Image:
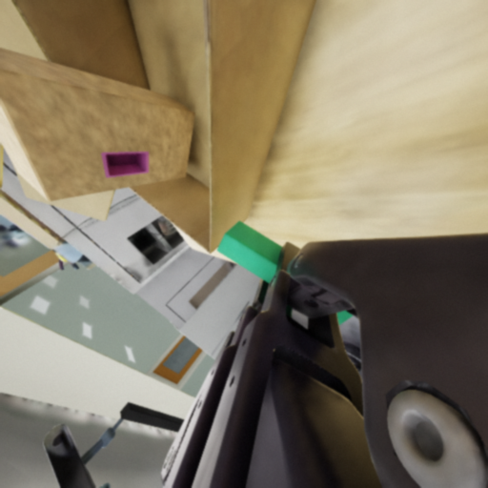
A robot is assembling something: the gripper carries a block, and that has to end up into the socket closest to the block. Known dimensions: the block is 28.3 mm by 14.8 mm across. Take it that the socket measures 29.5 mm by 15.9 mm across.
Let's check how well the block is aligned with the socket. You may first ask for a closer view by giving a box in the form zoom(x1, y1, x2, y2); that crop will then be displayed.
zoom(110, 100, 350, 340)
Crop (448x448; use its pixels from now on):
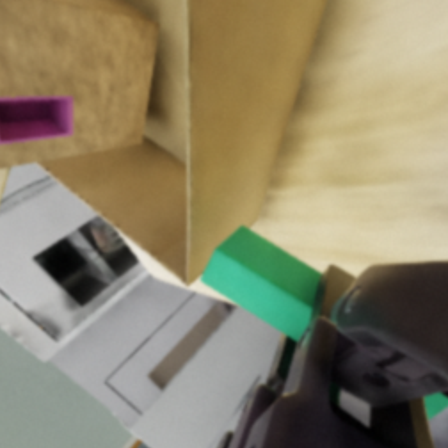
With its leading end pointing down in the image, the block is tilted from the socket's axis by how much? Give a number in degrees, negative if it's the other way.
6
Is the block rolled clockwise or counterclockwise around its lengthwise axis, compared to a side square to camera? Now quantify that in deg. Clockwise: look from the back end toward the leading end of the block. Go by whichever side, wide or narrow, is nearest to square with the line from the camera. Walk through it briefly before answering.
Across its leading end, its midline runs from (214, 265) to (230, 234)
Square to the camera, that would run from (211, 267) to (232, 233)
So it's rolled about 29° counterclockwise
=> counterclockwise, 29 degrees
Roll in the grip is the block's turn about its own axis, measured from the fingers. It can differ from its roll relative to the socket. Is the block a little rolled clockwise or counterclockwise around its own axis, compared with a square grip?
clockwise
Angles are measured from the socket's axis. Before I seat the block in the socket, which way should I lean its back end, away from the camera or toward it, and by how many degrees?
Toward the camera, by 7 degrees.
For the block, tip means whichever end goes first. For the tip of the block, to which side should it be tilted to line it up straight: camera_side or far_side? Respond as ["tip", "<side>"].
["tip", "far_side"]
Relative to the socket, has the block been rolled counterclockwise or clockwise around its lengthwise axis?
clockwise
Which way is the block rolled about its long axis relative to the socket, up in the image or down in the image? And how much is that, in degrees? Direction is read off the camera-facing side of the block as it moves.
up, 11 degrees
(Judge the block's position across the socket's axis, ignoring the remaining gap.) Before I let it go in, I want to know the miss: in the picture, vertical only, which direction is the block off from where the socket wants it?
Up
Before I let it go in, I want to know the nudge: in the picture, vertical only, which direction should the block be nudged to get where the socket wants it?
Down
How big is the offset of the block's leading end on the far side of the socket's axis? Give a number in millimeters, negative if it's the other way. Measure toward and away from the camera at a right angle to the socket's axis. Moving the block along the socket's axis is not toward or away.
0.2
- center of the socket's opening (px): (35, 119)
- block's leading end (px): (221, 250)
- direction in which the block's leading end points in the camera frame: [-0.85, -0.53, 0.03]
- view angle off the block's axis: 82 degrees
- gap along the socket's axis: 99.4 mm
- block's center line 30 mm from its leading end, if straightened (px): (286, 299)
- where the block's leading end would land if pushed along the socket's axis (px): (41, 112)
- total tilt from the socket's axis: 9 degrees
